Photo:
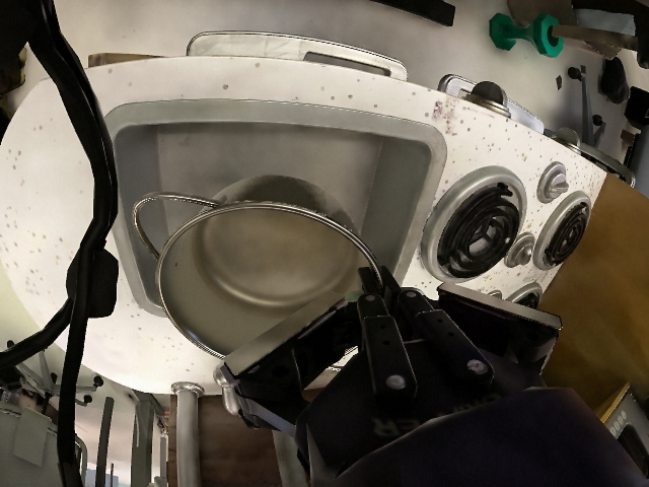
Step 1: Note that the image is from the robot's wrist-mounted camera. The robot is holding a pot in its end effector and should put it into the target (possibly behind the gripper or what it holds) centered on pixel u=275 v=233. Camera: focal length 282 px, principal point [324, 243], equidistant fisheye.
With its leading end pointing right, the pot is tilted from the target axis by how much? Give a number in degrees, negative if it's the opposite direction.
+10
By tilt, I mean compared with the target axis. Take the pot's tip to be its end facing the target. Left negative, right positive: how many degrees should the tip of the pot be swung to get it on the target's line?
-10°
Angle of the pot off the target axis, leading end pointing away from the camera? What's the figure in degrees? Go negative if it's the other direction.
+3
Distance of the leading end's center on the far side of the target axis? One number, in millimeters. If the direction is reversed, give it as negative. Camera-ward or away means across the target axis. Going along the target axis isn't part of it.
+7
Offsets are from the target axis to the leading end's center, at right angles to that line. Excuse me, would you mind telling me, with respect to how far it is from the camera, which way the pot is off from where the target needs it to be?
Too far from the camera
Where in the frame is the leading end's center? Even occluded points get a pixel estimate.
[276, 248]
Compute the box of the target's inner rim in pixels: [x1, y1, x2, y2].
[110, 127, 437, 308]
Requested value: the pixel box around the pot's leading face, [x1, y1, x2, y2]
[207, 180, 348, 299]
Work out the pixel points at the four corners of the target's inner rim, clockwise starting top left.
[110, 127], [437, 144], [384, 299], [150, 308]
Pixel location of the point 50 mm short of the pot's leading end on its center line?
[268, 296]
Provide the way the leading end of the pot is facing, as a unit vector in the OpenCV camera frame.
[-0.05, -0.55, 0.83]
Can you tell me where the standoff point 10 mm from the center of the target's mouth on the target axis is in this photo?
[276, 240]
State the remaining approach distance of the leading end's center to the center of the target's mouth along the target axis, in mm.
9 mm
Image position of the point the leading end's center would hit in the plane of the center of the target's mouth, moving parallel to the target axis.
[275, 241]
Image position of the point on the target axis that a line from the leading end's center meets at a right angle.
[276, 239]
